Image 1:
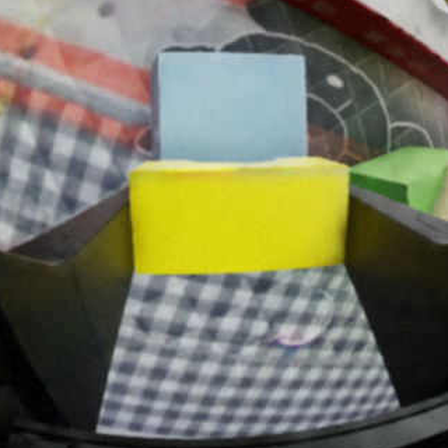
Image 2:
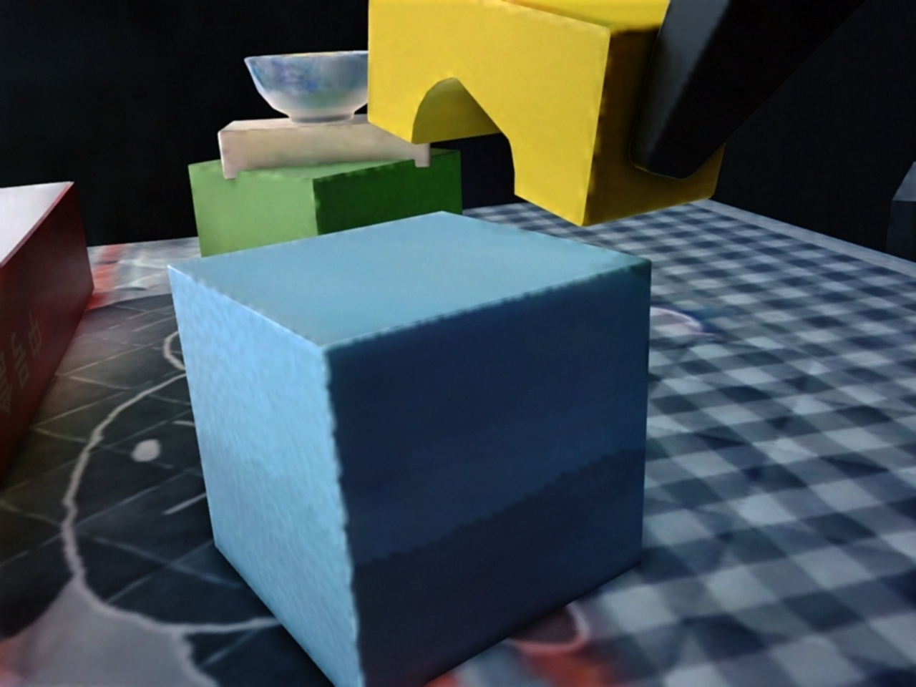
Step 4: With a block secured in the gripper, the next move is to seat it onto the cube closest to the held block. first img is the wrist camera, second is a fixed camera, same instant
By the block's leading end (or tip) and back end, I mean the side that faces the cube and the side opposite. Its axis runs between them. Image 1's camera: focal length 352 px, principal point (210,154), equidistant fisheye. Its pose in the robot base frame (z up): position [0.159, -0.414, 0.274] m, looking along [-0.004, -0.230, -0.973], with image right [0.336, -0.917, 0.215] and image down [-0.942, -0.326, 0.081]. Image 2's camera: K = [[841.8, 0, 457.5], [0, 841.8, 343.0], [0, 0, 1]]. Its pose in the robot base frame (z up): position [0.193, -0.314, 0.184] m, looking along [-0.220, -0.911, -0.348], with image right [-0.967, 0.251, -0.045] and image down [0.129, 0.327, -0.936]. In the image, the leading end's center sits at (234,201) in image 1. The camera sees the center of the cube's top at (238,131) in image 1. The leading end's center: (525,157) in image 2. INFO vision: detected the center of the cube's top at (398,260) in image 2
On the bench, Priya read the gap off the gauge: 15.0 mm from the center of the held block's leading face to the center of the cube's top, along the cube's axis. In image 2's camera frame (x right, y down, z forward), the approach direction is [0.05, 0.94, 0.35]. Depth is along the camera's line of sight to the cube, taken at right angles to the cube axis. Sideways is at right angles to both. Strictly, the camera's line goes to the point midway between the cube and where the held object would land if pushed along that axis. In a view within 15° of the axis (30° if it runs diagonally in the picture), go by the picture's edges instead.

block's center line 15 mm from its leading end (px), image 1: (238,212)
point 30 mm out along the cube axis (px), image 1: (268,134)
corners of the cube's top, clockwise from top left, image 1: (157,51), (305,55), (308,203), (163,217)
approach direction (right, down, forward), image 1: [-0.22, -0.08, 0.97]
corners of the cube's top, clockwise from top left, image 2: (163,262), (442,209), (654,257), (321,349)
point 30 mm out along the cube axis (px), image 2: (385,75)
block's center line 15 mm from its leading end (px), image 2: (534,68)
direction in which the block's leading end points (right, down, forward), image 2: [-0.06, 0.87, 0.49]
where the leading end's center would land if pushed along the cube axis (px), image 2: (526,243)
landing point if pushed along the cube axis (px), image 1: (222,193)
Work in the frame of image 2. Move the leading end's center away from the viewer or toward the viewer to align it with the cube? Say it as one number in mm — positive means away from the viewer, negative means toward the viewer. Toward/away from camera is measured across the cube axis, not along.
-8.0
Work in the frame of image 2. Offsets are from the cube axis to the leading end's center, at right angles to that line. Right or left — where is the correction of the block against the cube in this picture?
Left
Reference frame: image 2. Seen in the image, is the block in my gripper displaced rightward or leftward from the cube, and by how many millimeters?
Rightward, 22.5 mm
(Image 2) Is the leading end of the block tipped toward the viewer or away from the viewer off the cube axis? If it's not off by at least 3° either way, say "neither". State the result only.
away
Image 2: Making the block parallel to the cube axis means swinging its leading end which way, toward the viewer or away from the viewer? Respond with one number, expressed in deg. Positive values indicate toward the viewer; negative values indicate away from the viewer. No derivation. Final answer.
9
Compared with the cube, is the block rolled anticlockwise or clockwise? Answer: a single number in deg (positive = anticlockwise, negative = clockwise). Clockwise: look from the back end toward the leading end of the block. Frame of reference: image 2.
-1
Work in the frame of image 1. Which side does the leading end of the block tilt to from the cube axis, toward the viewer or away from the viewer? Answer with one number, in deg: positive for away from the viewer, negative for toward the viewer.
11
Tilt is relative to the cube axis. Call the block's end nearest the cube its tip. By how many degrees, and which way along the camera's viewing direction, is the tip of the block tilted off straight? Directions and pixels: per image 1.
11° away from the camera
